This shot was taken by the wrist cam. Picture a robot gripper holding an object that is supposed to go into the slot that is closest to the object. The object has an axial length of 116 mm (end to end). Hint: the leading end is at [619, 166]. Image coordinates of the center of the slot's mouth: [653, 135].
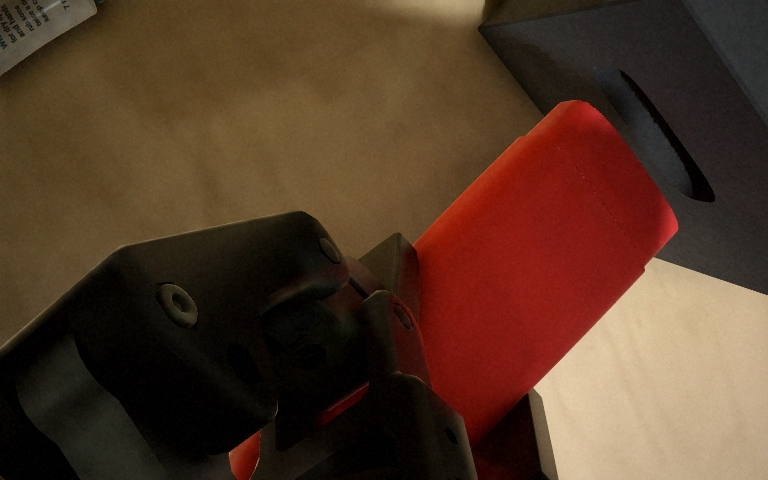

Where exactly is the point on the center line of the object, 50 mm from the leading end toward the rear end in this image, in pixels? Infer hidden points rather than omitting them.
[472, 316]

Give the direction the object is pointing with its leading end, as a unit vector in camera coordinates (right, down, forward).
[0.70, -0.67, 0.24]

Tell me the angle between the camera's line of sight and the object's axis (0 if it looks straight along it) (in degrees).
63°

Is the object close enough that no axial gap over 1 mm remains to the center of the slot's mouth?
no

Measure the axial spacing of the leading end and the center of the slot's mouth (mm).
13.6 mm

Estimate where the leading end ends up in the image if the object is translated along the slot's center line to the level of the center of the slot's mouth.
[660, 127]

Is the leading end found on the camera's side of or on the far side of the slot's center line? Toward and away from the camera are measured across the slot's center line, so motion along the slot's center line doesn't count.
camera's side

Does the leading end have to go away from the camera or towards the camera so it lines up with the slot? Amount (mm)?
away, 6.4 mm

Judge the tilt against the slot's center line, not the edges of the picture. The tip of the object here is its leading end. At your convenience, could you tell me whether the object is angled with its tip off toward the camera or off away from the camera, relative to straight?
Away

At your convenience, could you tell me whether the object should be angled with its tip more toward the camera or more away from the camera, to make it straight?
Toward
